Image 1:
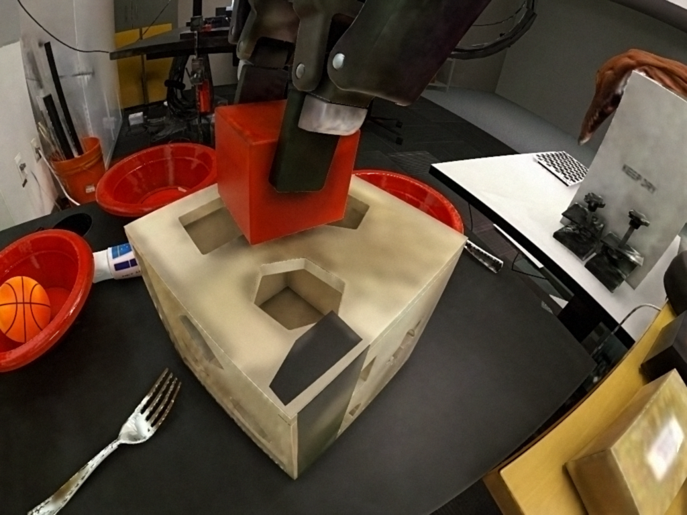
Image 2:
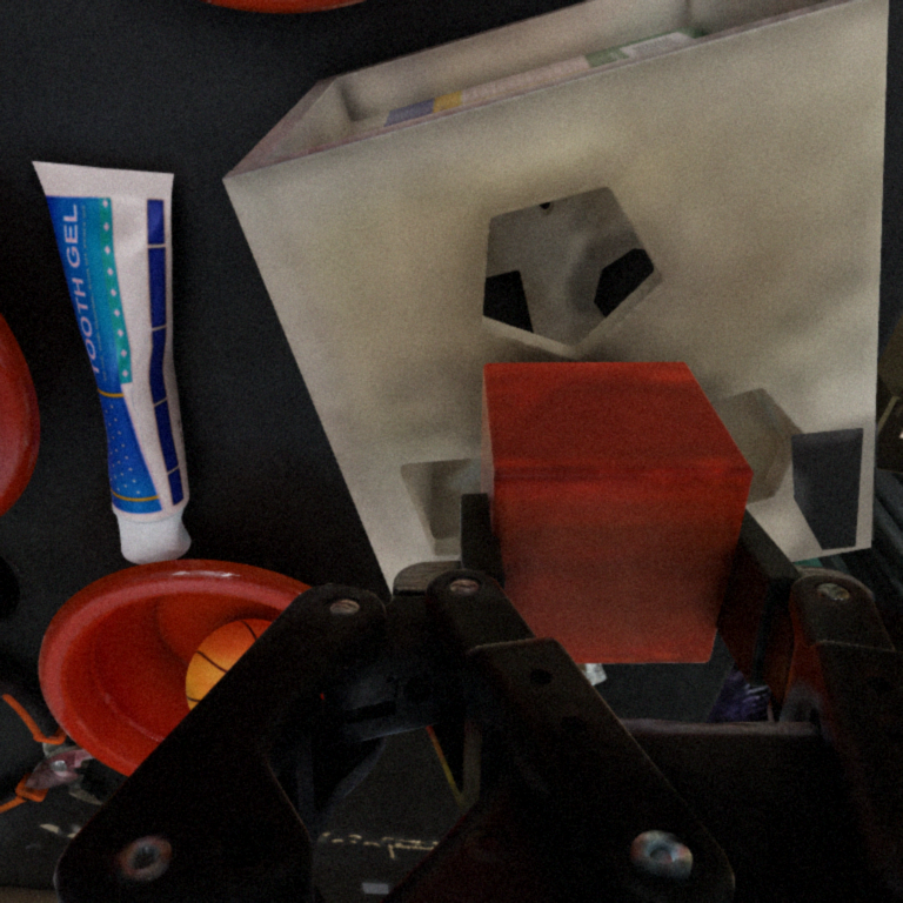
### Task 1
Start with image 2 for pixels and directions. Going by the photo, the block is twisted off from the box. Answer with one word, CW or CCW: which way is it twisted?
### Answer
CW

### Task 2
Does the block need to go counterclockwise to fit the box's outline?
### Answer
Yes

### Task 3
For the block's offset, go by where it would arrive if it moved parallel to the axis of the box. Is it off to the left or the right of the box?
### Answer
left

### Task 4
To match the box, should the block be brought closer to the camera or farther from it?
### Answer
Closer

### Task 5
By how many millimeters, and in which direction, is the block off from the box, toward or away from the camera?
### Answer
7 mm away from the camera

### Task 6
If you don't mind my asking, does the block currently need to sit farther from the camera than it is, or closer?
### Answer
closer
